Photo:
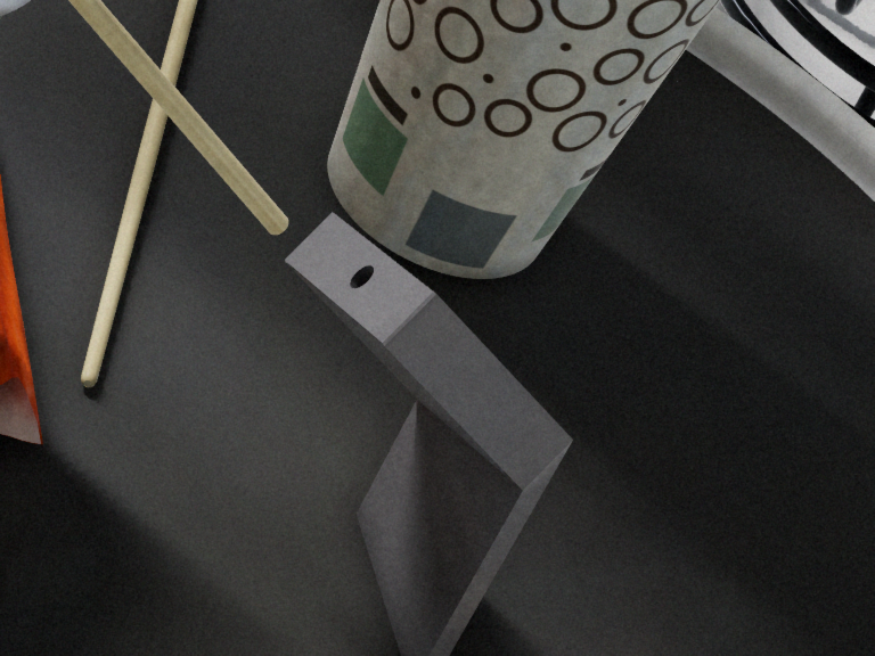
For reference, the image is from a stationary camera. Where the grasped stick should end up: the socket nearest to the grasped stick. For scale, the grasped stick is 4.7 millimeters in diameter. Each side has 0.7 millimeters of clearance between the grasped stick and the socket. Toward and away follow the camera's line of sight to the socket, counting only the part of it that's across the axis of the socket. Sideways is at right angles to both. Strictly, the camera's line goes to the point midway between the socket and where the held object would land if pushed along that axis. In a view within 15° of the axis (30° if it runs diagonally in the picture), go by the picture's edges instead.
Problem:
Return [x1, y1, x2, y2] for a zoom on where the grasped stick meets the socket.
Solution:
[190, 130, 440, 380]
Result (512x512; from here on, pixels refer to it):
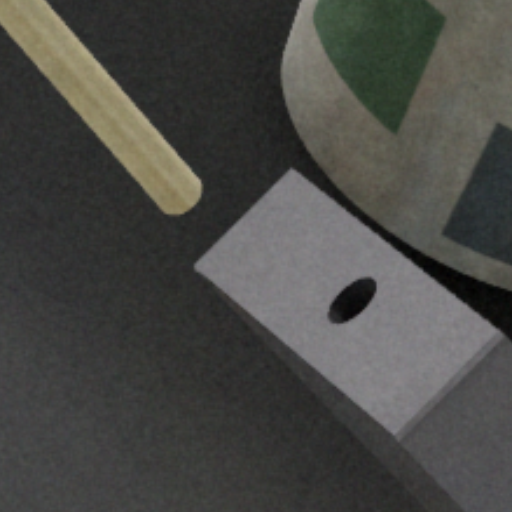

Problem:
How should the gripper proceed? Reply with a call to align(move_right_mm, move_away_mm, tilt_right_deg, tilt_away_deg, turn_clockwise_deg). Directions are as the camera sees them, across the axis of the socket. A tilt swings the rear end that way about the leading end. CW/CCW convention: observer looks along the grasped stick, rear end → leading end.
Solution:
align(5.1, 0.0, -3, 3, 0)
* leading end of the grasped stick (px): (185, 200)
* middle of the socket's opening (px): (352, 300)
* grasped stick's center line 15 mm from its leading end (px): (98, 99)
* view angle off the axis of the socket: 62 degrees
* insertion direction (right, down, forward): [0.60, 0.63, 0.49]
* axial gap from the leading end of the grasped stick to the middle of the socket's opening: 21.1 mm
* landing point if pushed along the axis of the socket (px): (315, 335)
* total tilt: 4 degrees
